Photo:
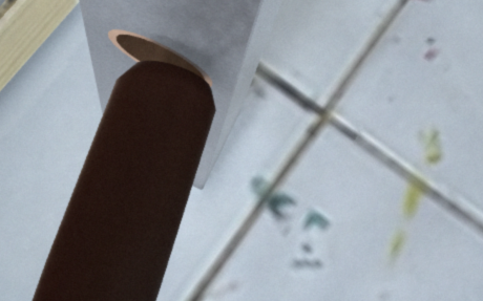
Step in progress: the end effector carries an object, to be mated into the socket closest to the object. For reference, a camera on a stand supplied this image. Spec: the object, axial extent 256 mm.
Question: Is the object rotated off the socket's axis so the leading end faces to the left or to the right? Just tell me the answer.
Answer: Left
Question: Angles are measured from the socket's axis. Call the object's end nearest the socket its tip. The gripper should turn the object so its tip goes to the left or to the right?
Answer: So the tip goes to the right.
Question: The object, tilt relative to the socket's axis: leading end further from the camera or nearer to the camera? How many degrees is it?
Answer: Further, 11°
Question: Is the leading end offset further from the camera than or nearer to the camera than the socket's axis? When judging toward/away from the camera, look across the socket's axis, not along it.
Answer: Nearer
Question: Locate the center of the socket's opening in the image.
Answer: (160, 59)
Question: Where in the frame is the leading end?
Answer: (172, 79)
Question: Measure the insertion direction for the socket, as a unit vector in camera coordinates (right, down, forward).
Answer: [0.40, -0.86, 0.32]
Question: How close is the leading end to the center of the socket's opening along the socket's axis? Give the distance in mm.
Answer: 7.5 mm
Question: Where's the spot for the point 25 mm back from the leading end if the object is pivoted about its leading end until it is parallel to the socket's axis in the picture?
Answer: (124, 170)
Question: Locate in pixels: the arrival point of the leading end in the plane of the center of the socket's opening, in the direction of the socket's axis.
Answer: (185, 54)
